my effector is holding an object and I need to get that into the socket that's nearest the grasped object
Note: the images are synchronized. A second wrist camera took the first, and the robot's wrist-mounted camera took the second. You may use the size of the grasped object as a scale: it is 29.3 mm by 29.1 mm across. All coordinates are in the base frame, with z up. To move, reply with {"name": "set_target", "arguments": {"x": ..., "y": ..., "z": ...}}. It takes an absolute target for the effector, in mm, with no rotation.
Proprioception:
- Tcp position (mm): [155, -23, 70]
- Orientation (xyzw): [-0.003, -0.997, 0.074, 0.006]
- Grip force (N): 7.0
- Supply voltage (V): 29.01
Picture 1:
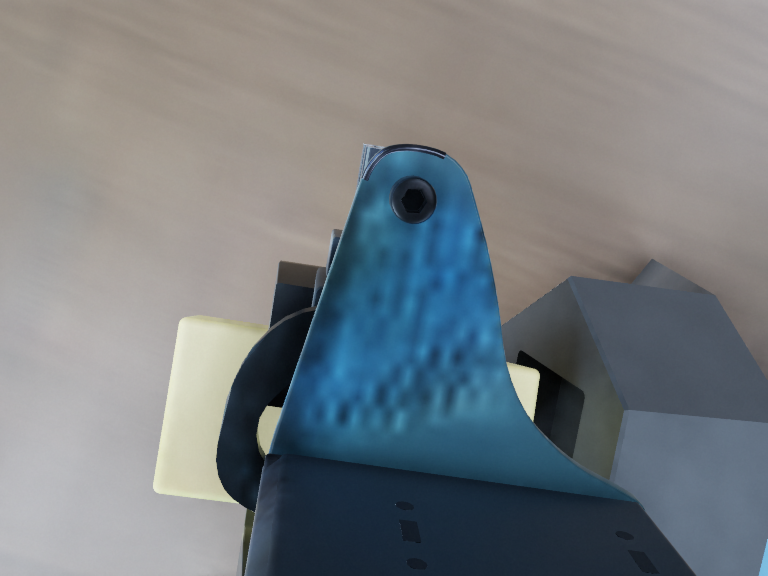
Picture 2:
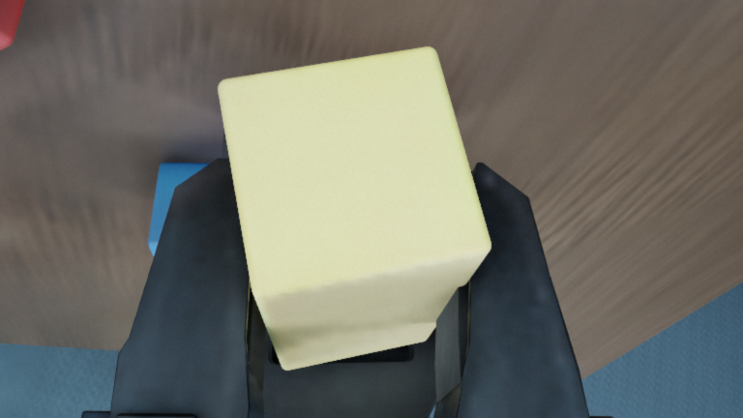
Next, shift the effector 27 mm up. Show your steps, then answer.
Now at [155, -23, 70]
Move by [0, 0, 27]
x: 155 + 0 = 155
y: -23 + 0 = -23
z: 70 + 27 = 97
=> {"name": "set_target", "arguments": {"x": 155, "y": -23, "z": 97}}
